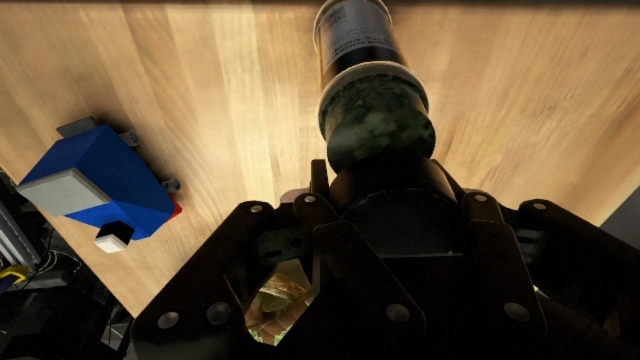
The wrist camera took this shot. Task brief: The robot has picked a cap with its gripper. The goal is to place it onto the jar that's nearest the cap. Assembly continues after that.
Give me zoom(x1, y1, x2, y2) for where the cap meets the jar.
zoom(250, 40, 510, 300)
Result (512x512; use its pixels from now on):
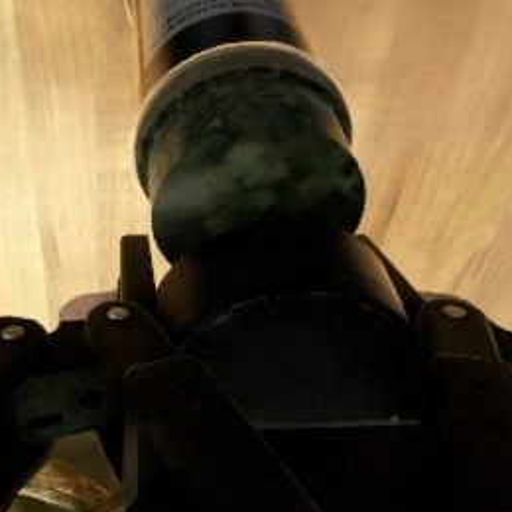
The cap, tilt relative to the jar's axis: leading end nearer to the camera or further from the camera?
further
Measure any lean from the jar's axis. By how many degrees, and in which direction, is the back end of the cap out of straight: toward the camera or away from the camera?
4°, toward the camera
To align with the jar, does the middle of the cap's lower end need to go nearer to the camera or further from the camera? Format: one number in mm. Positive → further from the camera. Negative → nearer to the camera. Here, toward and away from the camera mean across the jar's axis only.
-20.7
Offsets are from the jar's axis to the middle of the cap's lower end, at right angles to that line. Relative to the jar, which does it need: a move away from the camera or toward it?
toward
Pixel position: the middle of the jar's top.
(257, 216)
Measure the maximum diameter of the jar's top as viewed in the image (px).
218
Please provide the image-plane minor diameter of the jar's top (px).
162
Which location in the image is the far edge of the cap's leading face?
(286, 391)
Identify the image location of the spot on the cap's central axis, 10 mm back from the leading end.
(276, 352)
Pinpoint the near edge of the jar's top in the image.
(237, 127)
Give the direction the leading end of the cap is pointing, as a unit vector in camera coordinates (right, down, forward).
[-0.01, -0.64, 0.77]
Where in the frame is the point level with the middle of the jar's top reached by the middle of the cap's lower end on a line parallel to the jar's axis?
(262, 290)
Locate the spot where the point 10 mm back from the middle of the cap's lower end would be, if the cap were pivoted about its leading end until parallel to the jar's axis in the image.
(276, 354)
